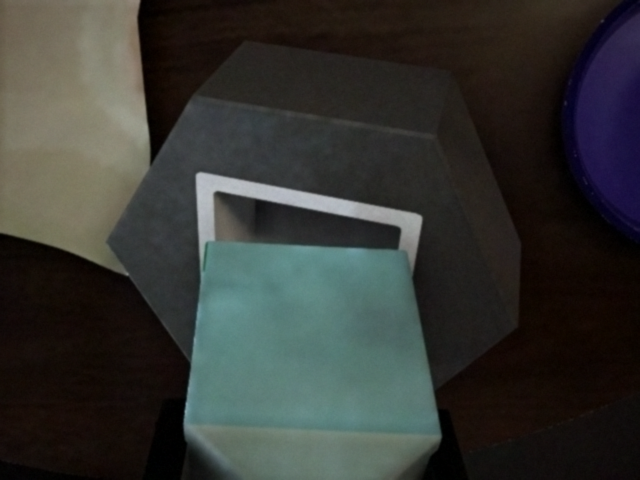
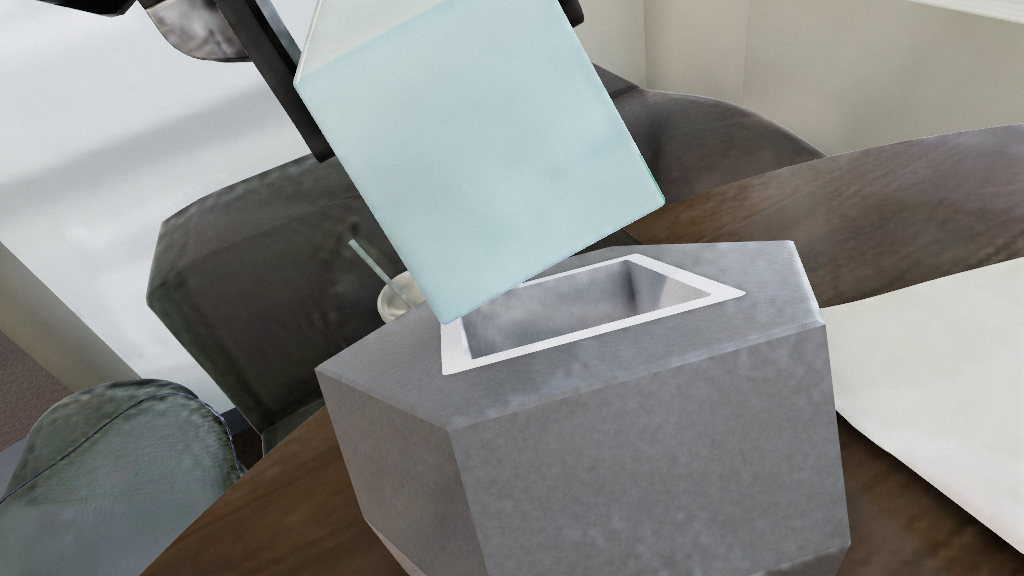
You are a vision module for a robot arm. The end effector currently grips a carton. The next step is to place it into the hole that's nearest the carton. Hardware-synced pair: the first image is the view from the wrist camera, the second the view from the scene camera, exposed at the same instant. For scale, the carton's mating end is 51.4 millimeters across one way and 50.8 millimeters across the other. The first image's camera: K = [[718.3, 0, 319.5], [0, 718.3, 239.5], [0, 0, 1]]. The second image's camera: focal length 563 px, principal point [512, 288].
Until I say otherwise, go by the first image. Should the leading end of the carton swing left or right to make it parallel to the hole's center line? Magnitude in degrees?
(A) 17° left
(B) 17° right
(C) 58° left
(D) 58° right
B

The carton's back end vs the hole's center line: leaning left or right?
Right

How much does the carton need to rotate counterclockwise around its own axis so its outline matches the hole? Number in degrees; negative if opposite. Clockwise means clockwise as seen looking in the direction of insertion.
1

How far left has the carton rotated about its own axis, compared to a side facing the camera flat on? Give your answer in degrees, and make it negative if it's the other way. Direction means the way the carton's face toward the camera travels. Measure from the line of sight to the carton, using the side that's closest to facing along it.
-3

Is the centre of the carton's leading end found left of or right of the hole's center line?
Right

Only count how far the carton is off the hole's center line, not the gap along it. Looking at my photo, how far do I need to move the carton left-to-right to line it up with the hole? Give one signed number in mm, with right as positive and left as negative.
-3.0 mm

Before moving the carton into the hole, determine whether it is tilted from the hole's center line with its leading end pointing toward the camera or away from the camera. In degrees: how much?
Toward, 3°

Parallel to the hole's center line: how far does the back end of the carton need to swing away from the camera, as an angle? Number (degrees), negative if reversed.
-3
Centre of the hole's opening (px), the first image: [301, 284]
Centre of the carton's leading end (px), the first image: [302, 310]
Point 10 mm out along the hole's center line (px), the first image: [291, 306]
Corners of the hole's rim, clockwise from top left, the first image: [212, 190], [402, 225], [380, 367], [217, 332]
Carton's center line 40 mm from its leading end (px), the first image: [303, 441]
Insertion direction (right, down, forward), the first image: [0.24, -0.56, 0.79]
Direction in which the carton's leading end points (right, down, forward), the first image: [-0.03, -0.68, 0.73]
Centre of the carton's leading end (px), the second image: [541, 262]
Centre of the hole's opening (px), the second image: [562, 300]
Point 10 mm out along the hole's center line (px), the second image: [554, 260]
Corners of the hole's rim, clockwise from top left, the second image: [455, 304], [626, 259], [714, 294], [466, 362]
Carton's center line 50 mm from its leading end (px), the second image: [433, 72]
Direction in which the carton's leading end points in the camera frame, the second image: [0.50, 0.86, 0.11]
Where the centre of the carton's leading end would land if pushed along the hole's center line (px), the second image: [550, 303]
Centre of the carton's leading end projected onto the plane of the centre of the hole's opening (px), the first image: [311, 286]
